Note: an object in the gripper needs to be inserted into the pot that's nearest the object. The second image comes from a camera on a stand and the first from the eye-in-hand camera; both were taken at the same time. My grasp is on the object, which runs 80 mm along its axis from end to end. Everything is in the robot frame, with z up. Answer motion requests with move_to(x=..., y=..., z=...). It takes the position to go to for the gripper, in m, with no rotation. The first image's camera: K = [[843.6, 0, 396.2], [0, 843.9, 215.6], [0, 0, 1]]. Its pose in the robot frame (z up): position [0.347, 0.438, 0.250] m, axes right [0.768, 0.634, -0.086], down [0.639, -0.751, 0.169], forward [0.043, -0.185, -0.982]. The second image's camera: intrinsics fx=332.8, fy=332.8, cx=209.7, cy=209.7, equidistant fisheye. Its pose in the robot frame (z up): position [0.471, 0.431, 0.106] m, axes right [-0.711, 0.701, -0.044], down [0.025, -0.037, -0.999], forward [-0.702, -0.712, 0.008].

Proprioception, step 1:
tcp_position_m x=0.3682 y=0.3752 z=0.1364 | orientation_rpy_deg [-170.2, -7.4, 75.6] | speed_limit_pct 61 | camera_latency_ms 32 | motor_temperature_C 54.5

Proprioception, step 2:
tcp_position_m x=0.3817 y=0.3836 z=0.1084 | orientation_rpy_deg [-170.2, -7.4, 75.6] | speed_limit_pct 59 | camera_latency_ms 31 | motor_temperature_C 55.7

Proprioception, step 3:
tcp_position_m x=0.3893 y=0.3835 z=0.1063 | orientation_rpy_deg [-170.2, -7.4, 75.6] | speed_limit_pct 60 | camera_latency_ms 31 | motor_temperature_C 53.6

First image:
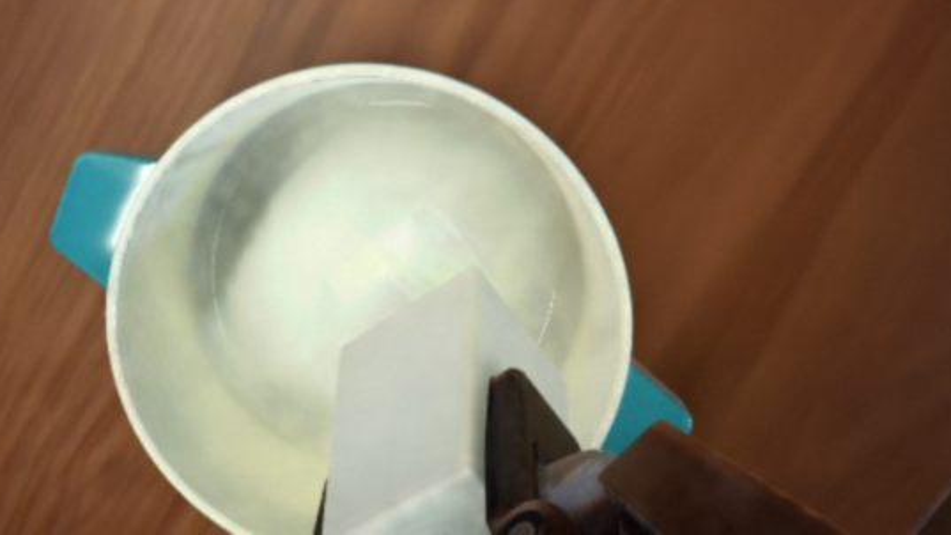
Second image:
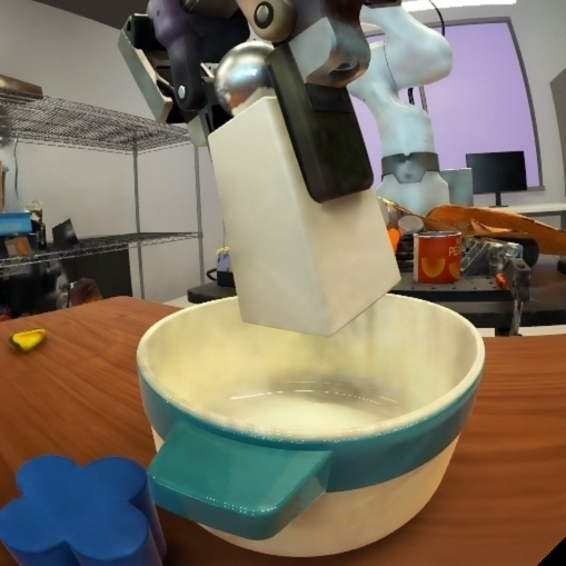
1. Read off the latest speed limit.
60%
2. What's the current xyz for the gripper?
x=0.3893 y=0.3835 z=0.1063
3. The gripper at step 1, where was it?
x=0.3682 y=0.3752 z=0.1364
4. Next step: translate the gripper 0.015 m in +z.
move_to(x=0.3893, y=0.3835, z=0.1213)
